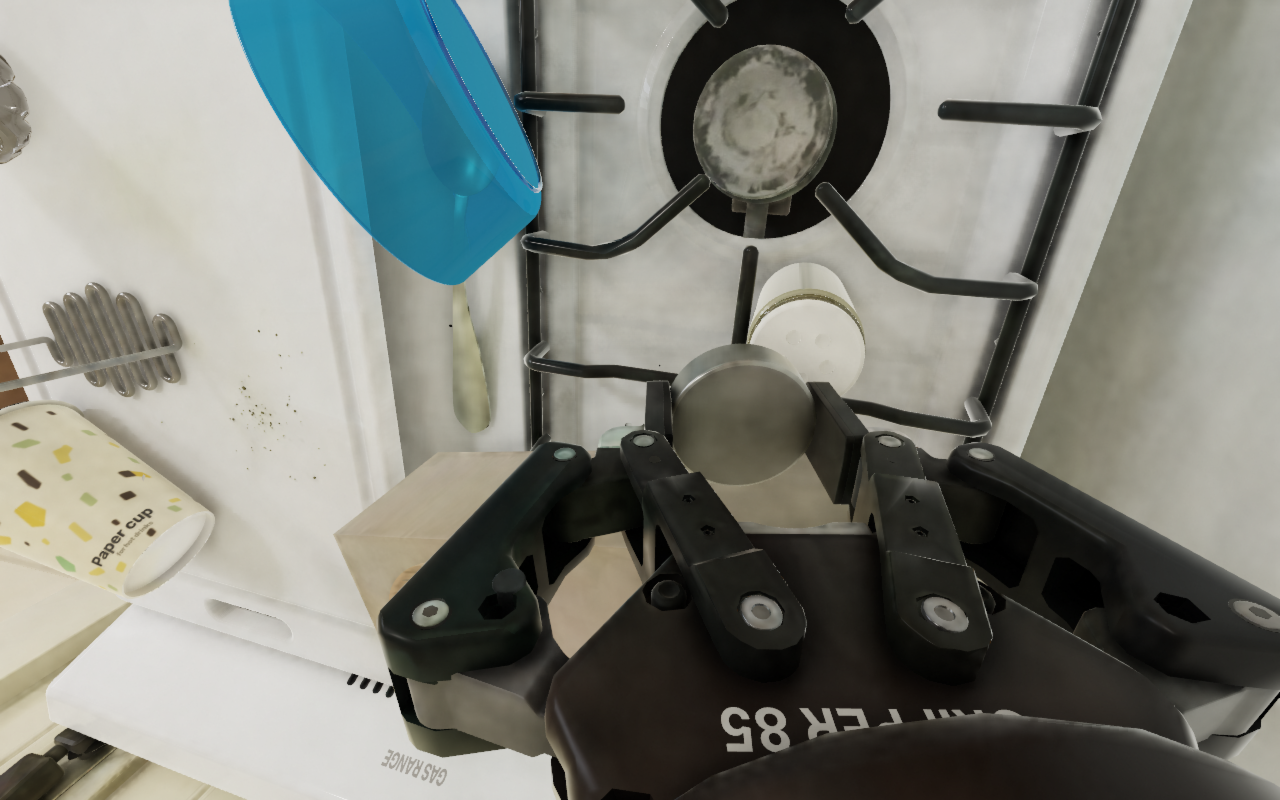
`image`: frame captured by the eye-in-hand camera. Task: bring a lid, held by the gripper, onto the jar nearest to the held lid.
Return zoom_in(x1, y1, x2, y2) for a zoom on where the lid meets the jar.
zoom_in(530, 150, 880, 500)
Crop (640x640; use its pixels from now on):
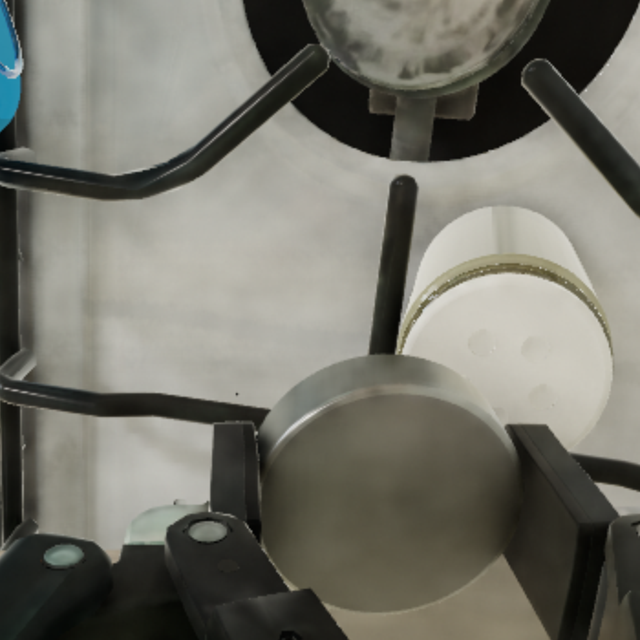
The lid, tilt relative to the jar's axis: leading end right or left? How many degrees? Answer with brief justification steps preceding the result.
Leading end at x=375, y=470
10 mm back along its center line: x=384, y=500
If it were straight, that would be at x=369, y=492
The difference has a component of 15.6 px right
At about 6.11 px/mm, that's 15.6 / 6.11 = 2.6 mm
Its tail end leans asin(2.6 / 10) = 15° that way, so its leading end points left
=> left, 15°
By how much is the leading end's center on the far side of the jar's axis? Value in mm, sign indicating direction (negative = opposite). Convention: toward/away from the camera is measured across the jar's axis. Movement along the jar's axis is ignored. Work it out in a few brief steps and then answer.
Leading end at x=375, y=470, jar at x=502, y=379
Gap along the axis ≈ 28.0 mm
Pushed straight on, it lands at x=388, y=417
Its miss has a component of 47.4 px away from the camera
Scale that way ≈ 4.83 px/mm
Offset = 47.4 / 4.83 = 9.8 mm
=> 9.8
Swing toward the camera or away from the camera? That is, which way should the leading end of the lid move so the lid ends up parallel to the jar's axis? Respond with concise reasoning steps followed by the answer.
Leading end at x=375, y=470
10 mm back along its center line: x=384, y=500
If it were straight, that would be at x=369, y=492
The difference has a component of 6.6 px away from the camera
At about 5.48 px/mm, that's 6.6 / 5.48 = 1.2 mm
Its tail end leans asin(1.2 / 10) = 7° that way, so its leading end points toward the camera
=> away
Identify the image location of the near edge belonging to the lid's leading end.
x=387, y=352
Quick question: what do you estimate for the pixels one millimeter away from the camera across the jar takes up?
5.0
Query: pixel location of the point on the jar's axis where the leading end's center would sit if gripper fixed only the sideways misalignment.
x=506, y=429
